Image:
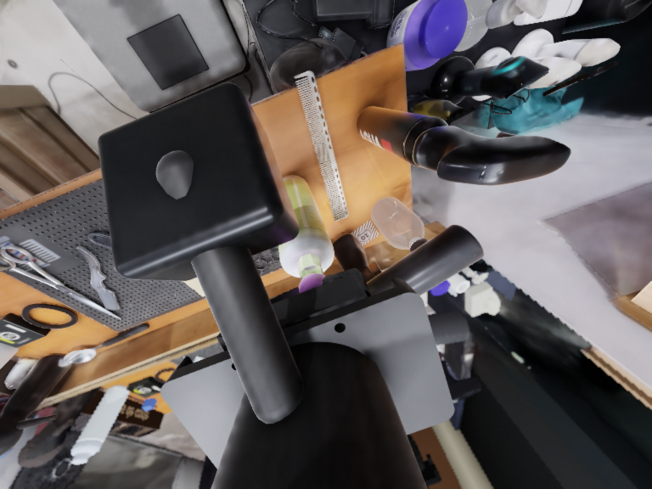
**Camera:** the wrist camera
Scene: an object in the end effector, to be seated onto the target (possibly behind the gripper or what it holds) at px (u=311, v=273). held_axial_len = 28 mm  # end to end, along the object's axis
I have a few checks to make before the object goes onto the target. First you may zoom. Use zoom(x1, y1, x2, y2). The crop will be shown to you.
zoom(260, 210, 360, 310)
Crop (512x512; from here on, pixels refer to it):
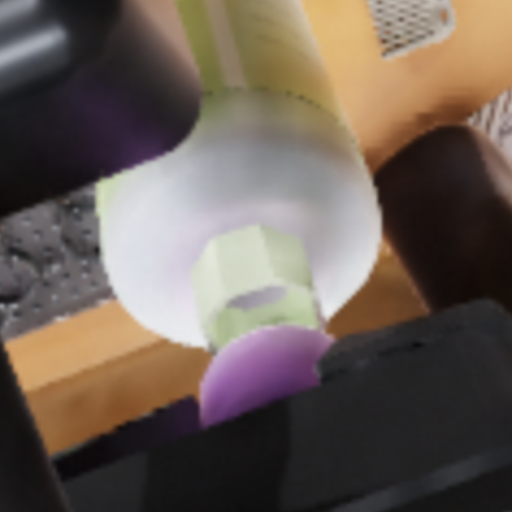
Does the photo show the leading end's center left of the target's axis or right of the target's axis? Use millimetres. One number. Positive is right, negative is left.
0.2
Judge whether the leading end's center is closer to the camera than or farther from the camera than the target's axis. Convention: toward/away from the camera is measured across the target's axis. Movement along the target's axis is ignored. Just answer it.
Farther
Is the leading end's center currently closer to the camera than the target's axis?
No
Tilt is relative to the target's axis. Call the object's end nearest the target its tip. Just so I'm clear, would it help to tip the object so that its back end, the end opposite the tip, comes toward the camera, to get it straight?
No
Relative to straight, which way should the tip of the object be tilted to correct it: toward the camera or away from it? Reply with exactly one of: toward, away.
toward
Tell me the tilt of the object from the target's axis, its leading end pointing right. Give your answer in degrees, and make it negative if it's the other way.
1
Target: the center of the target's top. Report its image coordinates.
[264, 327]
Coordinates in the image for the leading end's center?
[279, 385]
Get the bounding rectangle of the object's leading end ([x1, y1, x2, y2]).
[199, 321, 357, 446]
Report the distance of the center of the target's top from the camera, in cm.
18.7 cm
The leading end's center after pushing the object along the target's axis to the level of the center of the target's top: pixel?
[273, 361]
